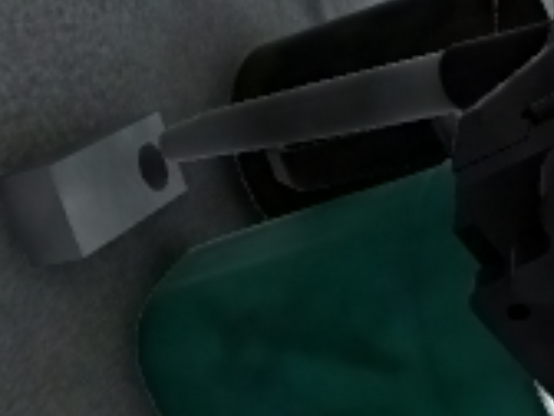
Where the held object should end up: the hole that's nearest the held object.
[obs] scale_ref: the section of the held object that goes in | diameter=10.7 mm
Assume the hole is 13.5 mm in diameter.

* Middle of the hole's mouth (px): [153, 167]
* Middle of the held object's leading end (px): [169, 145]
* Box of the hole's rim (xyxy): [138, 143, 167, 190]
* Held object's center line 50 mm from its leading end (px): [285, 114]
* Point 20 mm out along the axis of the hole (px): [211, 152]
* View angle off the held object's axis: 35°
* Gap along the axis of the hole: 10 mm
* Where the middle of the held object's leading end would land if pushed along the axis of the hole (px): [140, 153]
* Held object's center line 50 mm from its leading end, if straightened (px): [328, 102]

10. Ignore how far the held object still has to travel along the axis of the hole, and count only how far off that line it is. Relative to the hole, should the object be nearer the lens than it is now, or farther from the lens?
Farther

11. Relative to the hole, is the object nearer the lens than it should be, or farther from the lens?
Nearer

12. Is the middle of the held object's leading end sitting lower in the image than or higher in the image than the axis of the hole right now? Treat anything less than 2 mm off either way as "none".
Higher

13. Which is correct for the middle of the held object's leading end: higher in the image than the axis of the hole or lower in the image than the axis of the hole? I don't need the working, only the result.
Higher

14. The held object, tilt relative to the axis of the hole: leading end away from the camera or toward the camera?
Away
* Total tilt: 21°
